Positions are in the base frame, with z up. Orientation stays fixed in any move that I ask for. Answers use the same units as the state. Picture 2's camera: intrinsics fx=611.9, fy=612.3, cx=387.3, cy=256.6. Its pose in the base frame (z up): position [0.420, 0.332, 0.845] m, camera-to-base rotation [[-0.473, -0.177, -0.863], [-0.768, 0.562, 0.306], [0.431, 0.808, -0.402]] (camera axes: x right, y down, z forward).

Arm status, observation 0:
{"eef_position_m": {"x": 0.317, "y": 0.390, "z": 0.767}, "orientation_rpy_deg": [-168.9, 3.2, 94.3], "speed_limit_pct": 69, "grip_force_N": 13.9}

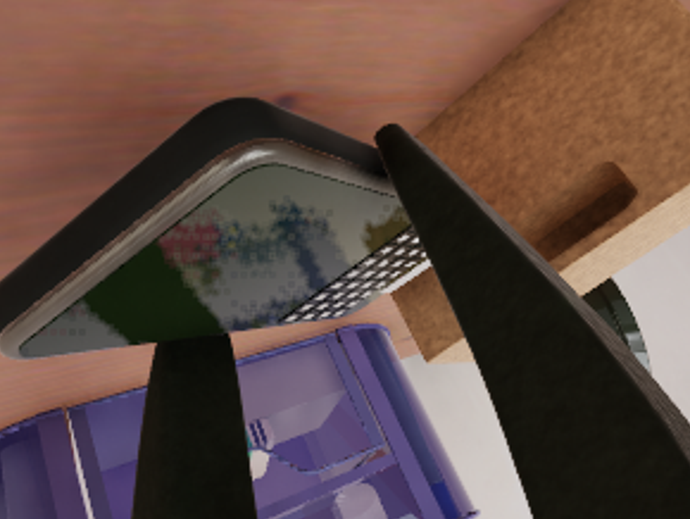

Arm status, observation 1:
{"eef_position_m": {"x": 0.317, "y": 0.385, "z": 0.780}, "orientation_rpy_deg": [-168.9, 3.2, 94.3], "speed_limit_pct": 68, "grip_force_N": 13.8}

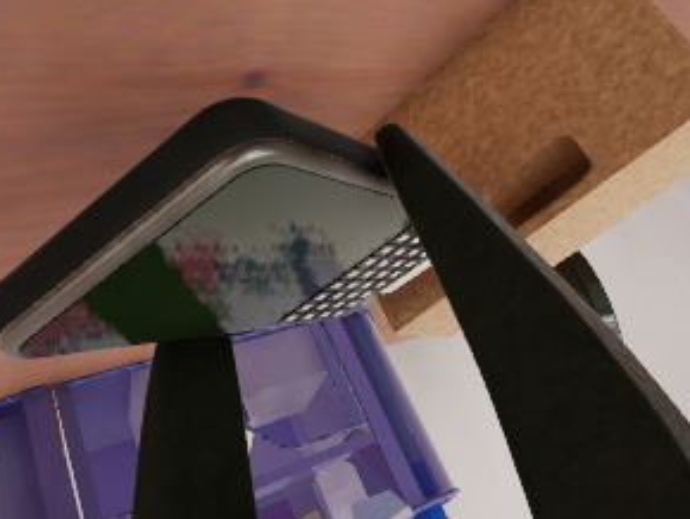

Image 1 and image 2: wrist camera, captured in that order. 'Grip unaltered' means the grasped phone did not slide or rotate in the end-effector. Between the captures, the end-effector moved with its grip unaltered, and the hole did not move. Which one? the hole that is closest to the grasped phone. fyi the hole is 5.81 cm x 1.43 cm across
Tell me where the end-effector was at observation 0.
{"x": 0.317, "y": 0.390, "z": 0.767}

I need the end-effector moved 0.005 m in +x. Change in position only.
{"x": 0.005, "y": 0.000, "z": 0.000}

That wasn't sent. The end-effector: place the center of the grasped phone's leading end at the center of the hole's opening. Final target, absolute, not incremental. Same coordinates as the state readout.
{"x": 0.310, "y": 0.359, "z": 0.782}
